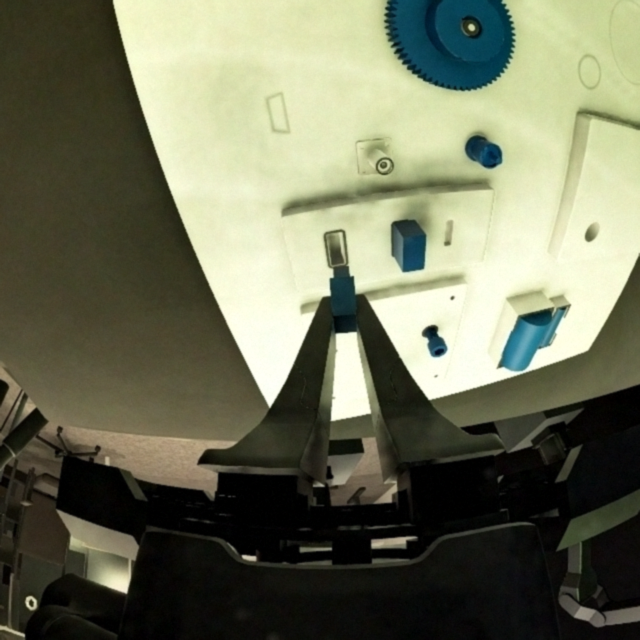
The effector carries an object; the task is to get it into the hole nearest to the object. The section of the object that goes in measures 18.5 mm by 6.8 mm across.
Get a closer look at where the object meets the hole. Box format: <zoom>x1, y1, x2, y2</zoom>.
<zoom>280, 210, 430, 360</zoom>
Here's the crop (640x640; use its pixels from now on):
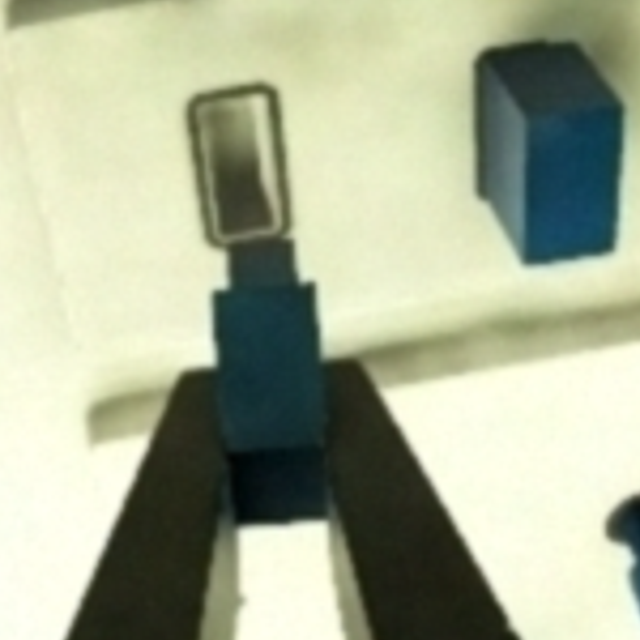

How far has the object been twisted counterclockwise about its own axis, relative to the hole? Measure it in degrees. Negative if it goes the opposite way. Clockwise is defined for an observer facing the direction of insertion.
0
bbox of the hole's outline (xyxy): [200, 95, 278, 239]

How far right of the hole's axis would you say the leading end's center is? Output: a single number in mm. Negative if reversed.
-1.8
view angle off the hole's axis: 33 deg

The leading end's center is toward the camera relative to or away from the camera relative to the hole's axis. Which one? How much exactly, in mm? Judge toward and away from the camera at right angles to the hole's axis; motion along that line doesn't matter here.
toward, 2.8 mm

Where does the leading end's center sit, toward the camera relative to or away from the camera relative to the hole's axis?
toward
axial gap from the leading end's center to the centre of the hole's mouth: 31.7 mm
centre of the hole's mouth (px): (241, 169)

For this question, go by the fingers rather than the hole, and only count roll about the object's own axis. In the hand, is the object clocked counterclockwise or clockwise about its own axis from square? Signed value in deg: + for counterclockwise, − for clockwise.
1
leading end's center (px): (268, 313)
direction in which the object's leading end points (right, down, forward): [0.01, -0.69, 0.72]
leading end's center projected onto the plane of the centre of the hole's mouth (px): (221, 155)
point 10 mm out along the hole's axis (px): (255, 213)
